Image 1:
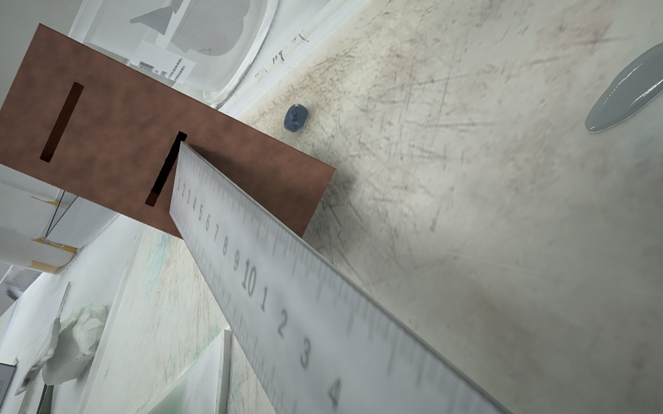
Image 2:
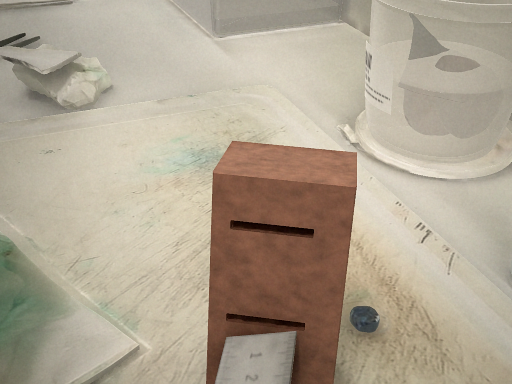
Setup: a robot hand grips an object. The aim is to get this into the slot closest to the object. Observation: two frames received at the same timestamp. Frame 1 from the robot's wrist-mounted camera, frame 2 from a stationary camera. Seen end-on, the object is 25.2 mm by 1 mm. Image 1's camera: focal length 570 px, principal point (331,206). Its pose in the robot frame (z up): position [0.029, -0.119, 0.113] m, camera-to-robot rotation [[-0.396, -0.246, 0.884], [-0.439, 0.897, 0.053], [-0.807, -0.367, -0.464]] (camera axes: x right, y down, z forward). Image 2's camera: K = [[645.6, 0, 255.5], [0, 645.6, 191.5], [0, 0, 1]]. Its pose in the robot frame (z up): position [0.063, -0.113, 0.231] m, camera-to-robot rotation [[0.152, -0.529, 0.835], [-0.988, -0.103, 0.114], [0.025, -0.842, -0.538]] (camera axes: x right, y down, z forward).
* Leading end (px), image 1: (176,177)
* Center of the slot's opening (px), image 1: (166,169)
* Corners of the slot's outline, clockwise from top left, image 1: (178,130), (187,134), (153,207), (144,203)
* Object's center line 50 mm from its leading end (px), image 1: (202,212)
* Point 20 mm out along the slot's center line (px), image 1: (162,176)
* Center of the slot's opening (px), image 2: (265,322)
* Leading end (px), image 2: (261,334)
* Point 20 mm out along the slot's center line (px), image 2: (257,356)
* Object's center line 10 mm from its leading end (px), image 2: (257,355)
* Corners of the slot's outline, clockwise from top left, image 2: (226,313), (305,323), (304,331), (226,321)
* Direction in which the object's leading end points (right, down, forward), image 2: [0.14, -0.51, 0.85]
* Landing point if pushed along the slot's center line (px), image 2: (261,332)
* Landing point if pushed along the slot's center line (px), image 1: (176,177)
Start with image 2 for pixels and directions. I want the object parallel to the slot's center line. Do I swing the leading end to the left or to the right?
Right
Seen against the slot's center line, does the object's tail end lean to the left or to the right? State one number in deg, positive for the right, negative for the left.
2
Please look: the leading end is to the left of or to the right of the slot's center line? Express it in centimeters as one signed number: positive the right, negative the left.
0.0
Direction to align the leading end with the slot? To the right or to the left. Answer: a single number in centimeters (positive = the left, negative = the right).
0.0
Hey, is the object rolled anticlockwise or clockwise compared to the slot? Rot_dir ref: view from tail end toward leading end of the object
Anticlockwise
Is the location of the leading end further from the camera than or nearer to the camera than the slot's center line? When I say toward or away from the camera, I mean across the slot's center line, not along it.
Further
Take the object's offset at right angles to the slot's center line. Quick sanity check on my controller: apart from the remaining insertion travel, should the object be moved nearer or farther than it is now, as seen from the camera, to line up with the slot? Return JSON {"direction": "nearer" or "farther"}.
{"direction": "nearer"}
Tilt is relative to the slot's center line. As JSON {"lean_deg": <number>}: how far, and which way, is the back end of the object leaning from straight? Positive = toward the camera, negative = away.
{"lean_deg": -10}
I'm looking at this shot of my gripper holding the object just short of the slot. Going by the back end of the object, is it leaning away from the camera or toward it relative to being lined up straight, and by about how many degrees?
Away from the camera, 10°
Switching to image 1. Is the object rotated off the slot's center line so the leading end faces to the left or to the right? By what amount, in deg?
Left, 9°
